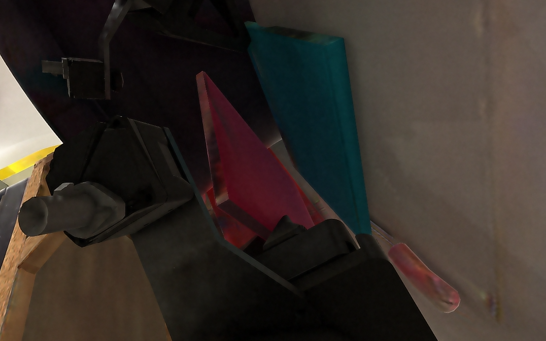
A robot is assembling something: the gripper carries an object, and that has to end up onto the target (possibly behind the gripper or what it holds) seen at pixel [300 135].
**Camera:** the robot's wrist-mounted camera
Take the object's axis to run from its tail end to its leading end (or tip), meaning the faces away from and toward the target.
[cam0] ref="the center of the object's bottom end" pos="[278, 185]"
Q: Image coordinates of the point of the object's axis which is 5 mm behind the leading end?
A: [274, 188]
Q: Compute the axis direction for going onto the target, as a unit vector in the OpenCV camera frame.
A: [0.87, -0.49, 0.12]
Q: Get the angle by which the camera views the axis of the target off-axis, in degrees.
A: 76 deg
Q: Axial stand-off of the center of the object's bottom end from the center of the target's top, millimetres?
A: 43.4 mm
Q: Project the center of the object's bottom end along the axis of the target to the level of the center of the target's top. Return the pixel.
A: [318, 162]
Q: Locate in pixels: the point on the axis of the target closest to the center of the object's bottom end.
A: [262, 157]
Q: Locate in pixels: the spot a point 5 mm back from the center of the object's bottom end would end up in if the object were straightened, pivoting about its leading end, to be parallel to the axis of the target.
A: [274, 188]
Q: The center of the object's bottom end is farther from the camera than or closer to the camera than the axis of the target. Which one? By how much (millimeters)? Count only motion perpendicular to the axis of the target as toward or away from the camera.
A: Hard to tell from this view: somewhere between 19.0 mm closer and 3.0 mm closer. I'd look again from closer, or from another side.
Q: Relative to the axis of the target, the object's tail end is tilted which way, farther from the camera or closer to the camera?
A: Farther
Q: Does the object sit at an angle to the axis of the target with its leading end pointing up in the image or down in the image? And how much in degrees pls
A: Up, 1 deg
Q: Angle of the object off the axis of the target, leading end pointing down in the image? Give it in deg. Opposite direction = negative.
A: -1
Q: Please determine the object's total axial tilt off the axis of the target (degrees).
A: 14 deg
